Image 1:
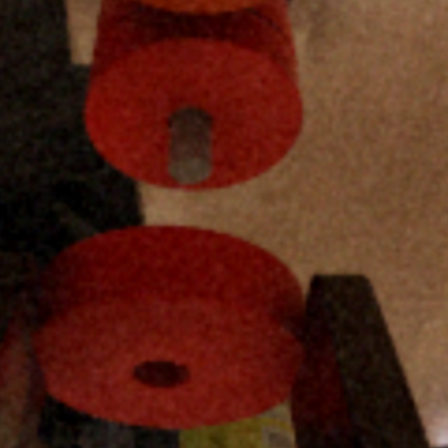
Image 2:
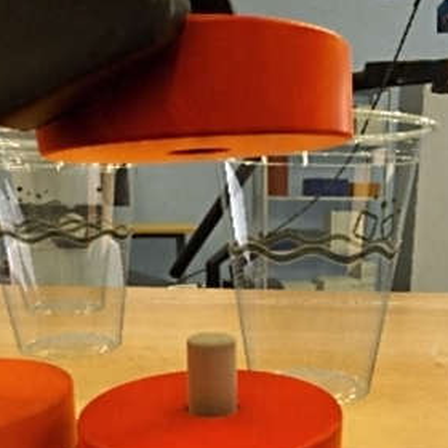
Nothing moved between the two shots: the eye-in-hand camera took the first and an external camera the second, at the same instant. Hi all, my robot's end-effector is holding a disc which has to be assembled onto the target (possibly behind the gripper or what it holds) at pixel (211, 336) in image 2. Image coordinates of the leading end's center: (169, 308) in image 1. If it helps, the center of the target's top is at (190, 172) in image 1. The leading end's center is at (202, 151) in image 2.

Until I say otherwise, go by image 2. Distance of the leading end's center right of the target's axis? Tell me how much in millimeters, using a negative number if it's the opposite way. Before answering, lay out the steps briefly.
Leading end at (202, 151), target at (211, 336)
Gap along the axis ≈ 23.9 mm
Pushed straight on, it lands at (206, 341)
Its miss has a component of 5.0 px left
Scale that way ≈ 7.5 px/mm
Offset = 5.0 / 7.5 = 0.7 mm
Answer: -0.7

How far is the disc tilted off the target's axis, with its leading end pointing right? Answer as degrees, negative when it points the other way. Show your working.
Leading end at (202, 151)
10 mm back along its center line: (193, 62)
If it were straight, that would be at (200, 62)
The difference has a component of 6.8 px left
At about 8.61 px/mm, that's 6.8 / 8.61 = 0.8 mm
Its back end leans asin(0.8 / 10) = 5° that way, so its leading end points right
Answer: 5

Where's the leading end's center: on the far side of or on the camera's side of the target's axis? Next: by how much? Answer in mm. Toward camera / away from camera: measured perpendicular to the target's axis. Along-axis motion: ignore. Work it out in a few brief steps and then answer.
Image 2: leading end at (202, 151), target at (211, 336)
Image 1: leading end at (169, 308), target at (190, 172)
Let g be the gap along the axis, d the offset away from image 2's camera, and s the offset to the right in image 2
s ≈ -0.7 mm
In image 2 it looks 22.6 mm out along the axis: 0.97 g + 0.24 d = 22.6
In image 1 it looks -2.7 mm across the axis (right is positive): 0.98 d + 0.22 s = -2.7
Solving: g = 23.9 mm, d = -2.6 mm
Answer: 2.6 mm to the camera's side
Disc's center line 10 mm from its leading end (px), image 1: (166, 374)
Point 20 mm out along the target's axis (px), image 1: (189, 284)
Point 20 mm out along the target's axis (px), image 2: (208, 185)
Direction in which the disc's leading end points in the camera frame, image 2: [0.06, 0.97, 0.25]
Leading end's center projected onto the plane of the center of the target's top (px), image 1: (172, 171)
